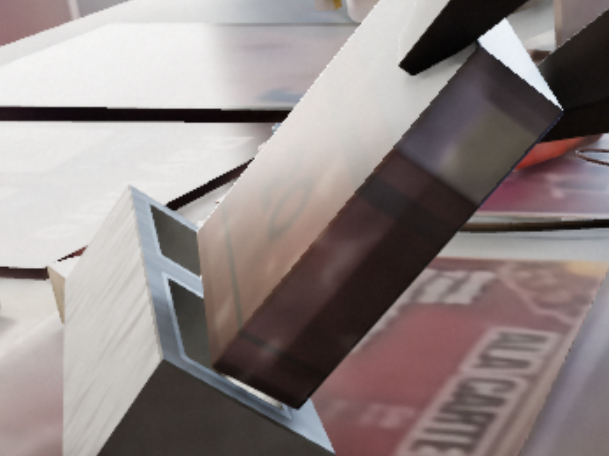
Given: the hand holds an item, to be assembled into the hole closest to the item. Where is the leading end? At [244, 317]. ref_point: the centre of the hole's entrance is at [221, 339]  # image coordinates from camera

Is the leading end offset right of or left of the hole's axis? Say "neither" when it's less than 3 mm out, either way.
neither

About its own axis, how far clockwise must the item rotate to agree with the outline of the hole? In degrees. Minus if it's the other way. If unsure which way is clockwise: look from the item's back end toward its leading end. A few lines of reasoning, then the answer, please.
Across its leading end, its midline runs from [202, 294] to [285, 338]
Matched to the hole, that would run from [202, 290] to [285, 342]
So it's rolled about 7° counterclockwise
Final answer: 7

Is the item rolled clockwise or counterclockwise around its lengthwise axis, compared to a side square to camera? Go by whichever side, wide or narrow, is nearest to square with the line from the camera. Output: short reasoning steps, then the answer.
Across its leading end, its midline runs from [202, 294] to [285, 338]
Square to the camera, that would run from [205, 284] to [283, 348]
So it's rolled about 25° counterclockwise
Final answer: counterclockwise

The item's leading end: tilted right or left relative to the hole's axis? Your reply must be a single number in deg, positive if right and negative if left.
-5

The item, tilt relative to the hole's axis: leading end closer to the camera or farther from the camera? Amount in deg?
14 degrees farther

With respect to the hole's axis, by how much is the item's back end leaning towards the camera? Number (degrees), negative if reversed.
14
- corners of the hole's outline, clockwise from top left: [166, 276], [251, 326], [284, 411], [185, 356]
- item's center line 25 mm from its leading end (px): [311, 237]
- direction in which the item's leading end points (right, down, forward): [-0.65, 0.67, 0.35]
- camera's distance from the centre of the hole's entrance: 29.2 cm
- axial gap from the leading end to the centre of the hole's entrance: 8.0 mm
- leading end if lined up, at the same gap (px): [241, 311]
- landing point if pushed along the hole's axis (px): [225, 345]
